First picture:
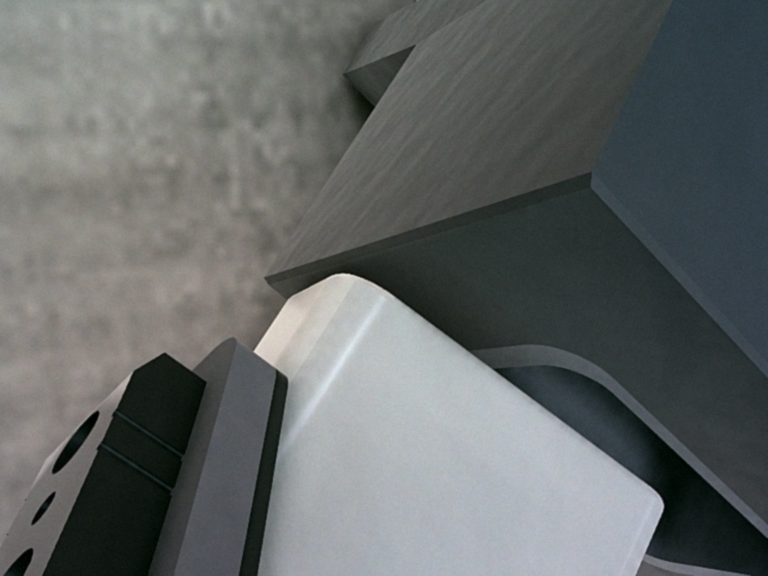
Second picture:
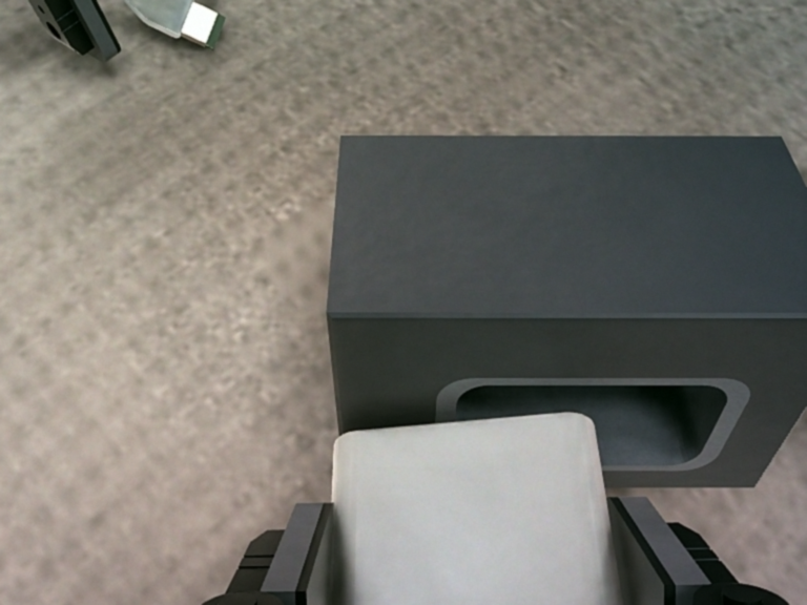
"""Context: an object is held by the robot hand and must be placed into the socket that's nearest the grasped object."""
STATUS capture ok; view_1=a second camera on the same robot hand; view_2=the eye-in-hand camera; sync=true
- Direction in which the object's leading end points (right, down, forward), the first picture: [0.50, -0.80, 0.34]
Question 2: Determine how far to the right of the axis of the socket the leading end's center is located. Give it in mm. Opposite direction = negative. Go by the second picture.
-23.6
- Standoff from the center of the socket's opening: 2.4 mm
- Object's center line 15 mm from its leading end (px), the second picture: (470, 524)
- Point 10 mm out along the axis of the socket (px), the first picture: (590, 547)
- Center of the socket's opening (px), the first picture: (616, 478)
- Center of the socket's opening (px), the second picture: (584, 428)
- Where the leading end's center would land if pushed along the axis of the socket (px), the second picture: (465, 441)
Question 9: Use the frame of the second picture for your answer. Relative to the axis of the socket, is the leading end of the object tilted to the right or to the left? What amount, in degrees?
0°
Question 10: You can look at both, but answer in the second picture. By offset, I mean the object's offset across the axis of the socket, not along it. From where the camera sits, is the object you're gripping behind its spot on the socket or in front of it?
Behind
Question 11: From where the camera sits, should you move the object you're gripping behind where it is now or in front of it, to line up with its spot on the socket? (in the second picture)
In front
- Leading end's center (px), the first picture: (471, 397)
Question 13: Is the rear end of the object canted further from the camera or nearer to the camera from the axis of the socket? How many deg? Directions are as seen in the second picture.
6° further
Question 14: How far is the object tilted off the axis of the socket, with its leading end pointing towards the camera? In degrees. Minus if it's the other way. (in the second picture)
6
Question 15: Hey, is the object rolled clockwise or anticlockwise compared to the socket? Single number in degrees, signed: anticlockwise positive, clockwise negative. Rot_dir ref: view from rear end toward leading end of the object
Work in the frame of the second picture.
10
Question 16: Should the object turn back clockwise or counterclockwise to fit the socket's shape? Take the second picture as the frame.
clockwise
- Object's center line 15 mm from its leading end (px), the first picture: (413, 503)
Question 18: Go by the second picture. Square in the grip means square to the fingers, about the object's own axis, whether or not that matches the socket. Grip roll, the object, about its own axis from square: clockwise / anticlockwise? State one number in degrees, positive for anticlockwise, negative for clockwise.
8
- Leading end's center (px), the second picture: (466, 451)
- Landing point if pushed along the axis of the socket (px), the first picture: (478, 381)
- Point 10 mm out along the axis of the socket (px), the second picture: (591, 473)
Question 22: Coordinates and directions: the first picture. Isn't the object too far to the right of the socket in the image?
No
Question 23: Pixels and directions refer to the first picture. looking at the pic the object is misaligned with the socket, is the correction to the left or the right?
to the right
